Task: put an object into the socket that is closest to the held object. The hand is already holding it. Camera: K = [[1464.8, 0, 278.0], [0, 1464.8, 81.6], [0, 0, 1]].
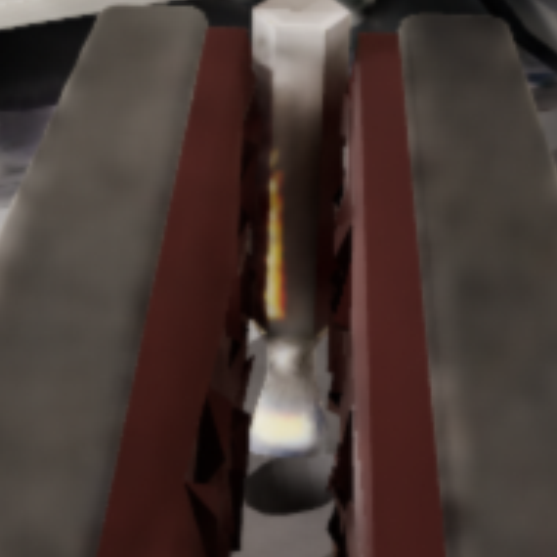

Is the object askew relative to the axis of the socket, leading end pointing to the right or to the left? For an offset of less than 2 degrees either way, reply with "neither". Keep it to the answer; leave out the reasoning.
left

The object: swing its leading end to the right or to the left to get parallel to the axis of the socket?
right

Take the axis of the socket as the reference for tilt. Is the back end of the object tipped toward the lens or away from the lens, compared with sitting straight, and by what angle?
Toward the lens, 14°

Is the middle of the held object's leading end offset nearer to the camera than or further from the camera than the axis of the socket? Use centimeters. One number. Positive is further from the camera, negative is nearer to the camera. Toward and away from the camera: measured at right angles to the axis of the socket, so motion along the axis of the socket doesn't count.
0.0
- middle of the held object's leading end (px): (289, 452)
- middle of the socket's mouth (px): (296, 482)
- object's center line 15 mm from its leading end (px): (295, 227)
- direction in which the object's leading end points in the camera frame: [-0.02, 0.88, 0.47]
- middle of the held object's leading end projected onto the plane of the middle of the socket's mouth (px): (295, 481)
